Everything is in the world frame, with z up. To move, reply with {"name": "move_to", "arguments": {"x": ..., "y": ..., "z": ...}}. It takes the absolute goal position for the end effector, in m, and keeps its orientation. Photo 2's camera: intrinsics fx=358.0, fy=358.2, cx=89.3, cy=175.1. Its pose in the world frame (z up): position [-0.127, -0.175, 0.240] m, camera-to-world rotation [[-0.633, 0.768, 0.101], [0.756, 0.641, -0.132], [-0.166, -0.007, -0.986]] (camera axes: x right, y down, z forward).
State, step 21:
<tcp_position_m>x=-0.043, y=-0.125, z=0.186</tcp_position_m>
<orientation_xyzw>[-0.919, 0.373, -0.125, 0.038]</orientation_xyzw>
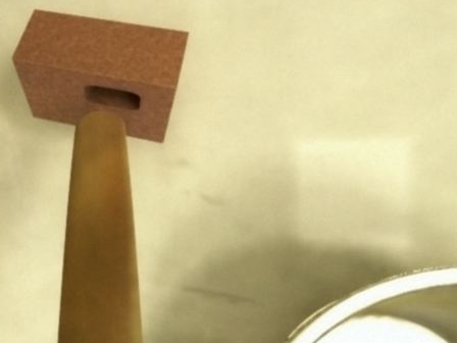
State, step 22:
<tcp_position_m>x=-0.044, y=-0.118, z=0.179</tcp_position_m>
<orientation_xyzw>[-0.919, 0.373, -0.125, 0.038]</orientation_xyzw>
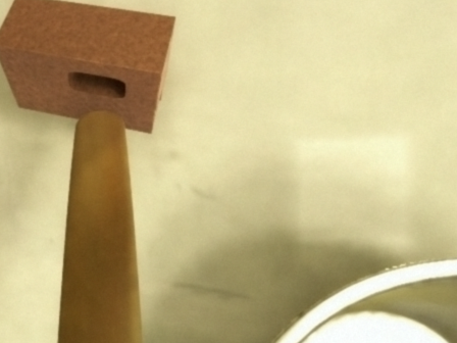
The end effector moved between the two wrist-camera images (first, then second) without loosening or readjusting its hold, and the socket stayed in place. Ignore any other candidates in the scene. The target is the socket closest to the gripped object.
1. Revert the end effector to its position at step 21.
{"name": "move_to", "arguments": {"x": -0.043, "y": -0.125, "z": 0.186}}
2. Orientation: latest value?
[-0.919, 0.373, -0.125, 0.038]
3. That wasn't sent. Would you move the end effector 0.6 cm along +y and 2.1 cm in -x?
{"name": "move_to", "arguments": {"x": -0.065, "y": -0.112, "z": 0.179}}
